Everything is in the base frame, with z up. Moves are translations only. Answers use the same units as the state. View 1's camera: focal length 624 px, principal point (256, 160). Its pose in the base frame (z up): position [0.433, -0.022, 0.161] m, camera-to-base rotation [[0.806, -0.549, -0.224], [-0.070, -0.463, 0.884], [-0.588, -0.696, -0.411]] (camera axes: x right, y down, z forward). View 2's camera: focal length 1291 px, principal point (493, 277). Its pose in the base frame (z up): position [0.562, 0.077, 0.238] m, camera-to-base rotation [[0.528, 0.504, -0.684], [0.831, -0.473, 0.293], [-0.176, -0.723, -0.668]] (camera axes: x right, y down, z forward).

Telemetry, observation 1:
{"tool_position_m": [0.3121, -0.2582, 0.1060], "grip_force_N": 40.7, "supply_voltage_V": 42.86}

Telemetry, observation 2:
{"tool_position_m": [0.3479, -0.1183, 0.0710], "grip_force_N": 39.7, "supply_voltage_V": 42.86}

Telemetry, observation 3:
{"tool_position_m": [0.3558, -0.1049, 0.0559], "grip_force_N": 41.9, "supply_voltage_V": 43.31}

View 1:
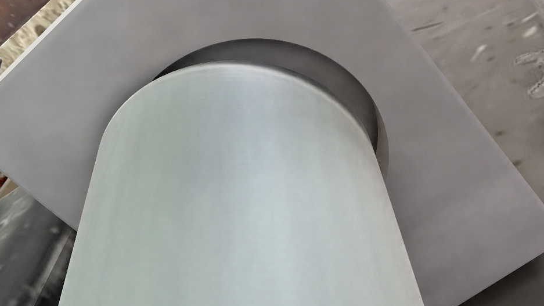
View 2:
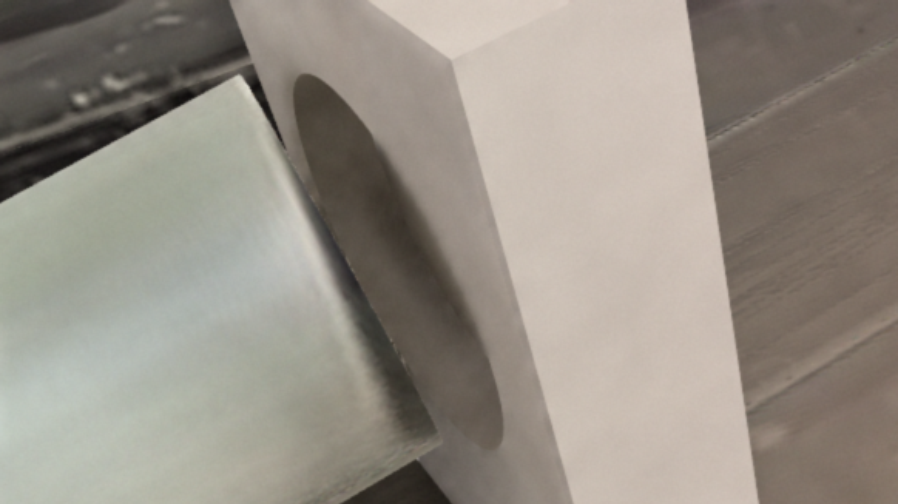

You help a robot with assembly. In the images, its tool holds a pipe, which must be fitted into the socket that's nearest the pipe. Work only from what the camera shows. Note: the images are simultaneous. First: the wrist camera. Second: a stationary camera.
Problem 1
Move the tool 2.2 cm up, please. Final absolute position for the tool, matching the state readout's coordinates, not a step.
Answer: [0.3558, -0.1049, 0.0779]
